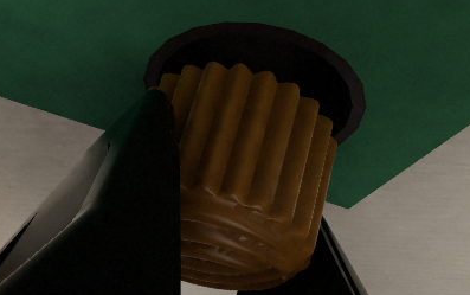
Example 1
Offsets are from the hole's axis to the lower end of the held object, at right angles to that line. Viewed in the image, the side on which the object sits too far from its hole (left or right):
Left
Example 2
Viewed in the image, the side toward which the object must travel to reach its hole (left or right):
Right
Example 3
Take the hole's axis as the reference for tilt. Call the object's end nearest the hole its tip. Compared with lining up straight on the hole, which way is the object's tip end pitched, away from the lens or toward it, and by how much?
Away from the lens, 6°
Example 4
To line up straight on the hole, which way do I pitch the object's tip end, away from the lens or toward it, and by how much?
Toward the lens, 6°
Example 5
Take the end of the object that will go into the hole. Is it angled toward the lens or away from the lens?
Away from the lens
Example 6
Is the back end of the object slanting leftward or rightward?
It slants leftward.
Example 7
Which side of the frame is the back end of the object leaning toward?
Left
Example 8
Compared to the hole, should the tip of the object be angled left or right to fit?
Left.
